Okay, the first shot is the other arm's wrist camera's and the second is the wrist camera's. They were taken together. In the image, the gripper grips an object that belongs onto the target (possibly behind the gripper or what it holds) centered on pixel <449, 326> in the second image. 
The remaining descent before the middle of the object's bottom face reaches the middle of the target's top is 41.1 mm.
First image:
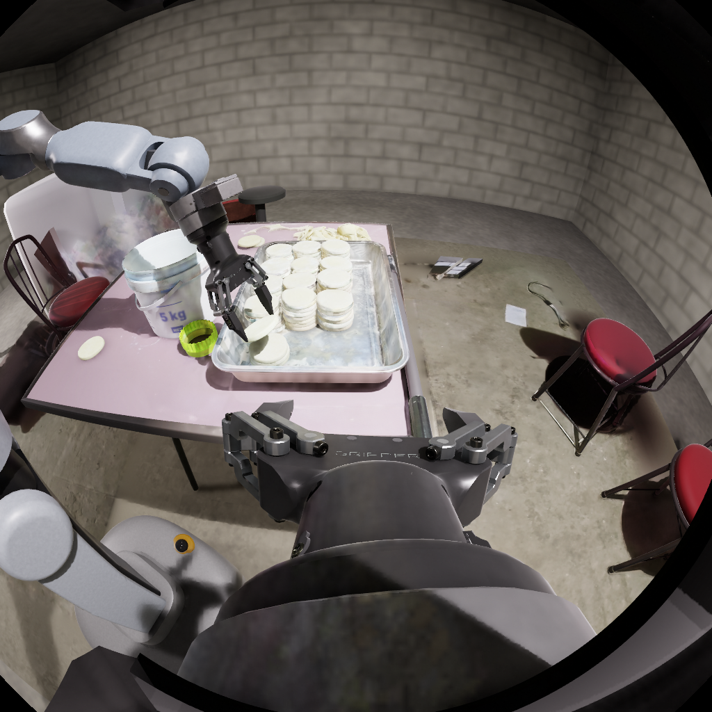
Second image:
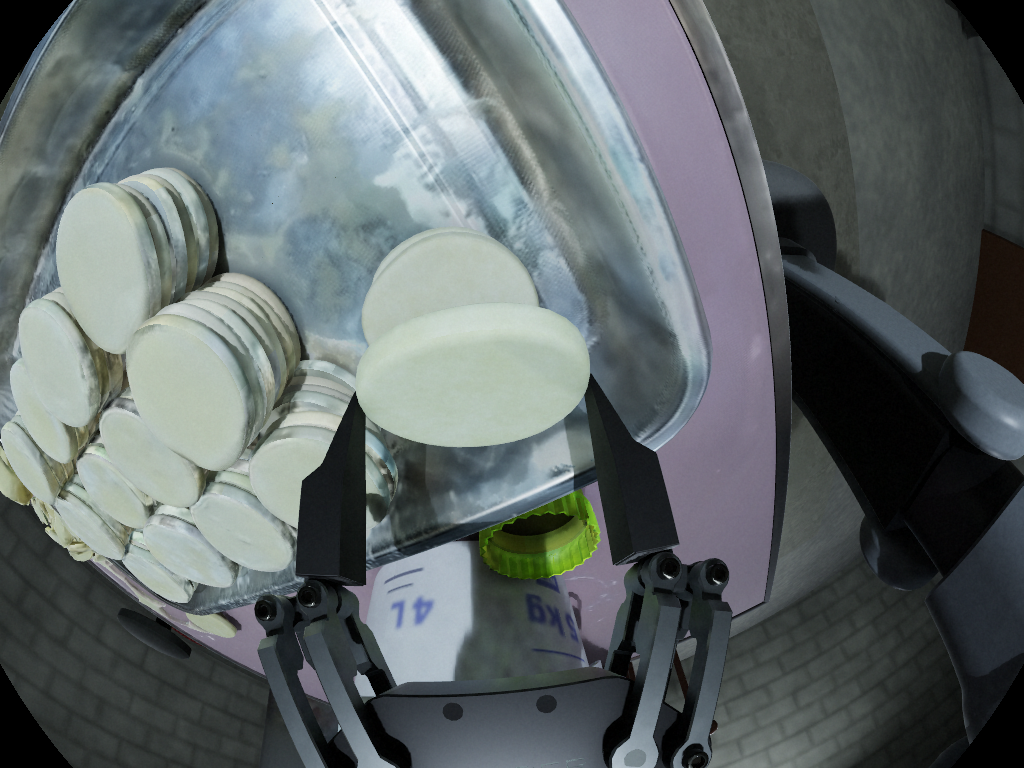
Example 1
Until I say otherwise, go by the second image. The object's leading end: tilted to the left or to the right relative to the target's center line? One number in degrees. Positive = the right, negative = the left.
-4
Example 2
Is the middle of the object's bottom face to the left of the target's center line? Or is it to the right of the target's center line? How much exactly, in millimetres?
right, 9.9 mm
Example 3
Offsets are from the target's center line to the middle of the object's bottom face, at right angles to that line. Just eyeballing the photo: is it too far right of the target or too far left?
It's too far right.
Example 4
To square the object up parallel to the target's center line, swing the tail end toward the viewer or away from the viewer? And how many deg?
toward, 28°
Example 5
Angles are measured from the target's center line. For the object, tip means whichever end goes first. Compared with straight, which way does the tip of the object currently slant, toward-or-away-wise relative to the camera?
Toward the camera
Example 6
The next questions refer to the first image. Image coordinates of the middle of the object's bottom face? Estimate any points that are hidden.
x=260, y=330
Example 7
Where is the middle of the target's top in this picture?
x=268, y=345
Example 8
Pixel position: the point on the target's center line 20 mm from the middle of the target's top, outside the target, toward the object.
x=266, y=336
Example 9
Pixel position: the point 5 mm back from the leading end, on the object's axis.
x=259, y=328
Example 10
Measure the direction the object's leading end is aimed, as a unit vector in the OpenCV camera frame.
[0.39, 0.78, 0.49]
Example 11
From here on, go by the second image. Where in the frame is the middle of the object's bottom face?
x=474, y=378
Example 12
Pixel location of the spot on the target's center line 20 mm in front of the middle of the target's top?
x=446, y=348
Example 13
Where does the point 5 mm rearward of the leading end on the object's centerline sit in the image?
x=475, y=391
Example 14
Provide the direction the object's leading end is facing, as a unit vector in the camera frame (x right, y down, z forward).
[-0.10, -0.86, 0.50]
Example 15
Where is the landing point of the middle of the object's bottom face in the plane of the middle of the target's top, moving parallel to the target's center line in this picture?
x=473, y=326
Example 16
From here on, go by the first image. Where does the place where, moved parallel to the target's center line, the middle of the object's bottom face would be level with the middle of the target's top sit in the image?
x=264, y=348
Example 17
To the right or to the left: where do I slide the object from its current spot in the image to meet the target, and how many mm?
To the right, 7.5 mm
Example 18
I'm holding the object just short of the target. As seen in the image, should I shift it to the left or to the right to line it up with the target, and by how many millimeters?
To the right, 7.5 mm
